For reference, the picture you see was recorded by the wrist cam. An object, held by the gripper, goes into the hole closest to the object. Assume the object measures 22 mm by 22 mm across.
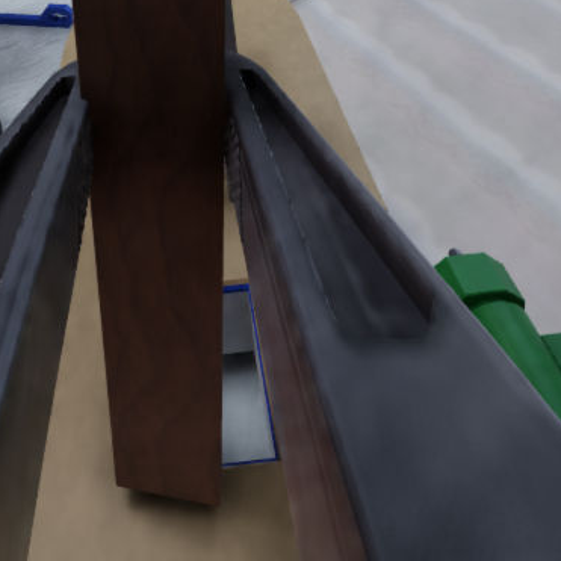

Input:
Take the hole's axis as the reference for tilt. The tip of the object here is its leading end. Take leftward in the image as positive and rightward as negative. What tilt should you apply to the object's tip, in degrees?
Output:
-5°
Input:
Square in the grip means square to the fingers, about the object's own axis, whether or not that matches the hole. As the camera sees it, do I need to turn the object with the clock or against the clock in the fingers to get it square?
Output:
against
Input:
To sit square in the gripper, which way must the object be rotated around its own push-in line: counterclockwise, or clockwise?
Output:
It must be rotated counterclockwise, by 8 degrees.
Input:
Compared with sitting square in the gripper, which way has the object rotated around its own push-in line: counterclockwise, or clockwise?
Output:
It has rotated clockwise, by 8 degrees.
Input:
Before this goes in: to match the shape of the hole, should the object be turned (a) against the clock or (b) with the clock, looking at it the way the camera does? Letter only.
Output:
a
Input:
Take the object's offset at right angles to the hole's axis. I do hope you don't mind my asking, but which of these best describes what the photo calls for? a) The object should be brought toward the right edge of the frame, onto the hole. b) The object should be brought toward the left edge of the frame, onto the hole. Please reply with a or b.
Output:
a
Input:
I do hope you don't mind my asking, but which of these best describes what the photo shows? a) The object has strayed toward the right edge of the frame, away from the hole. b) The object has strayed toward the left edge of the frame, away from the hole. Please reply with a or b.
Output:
b
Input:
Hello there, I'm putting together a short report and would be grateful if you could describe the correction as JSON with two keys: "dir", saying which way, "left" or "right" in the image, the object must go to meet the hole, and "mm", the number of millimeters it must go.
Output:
{"dir": "right", "mm": 12}
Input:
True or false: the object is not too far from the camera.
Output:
True
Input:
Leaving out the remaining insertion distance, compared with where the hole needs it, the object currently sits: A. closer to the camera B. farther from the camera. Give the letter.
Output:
A
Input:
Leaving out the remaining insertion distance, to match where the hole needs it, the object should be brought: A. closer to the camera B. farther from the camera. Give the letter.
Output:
B
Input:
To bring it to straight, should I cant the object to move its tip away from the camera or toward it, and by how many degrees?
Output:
Tip toward the camera, 2°
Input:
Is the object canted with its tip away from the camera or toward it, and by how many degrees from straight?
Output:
Tip away from the camera, 2°
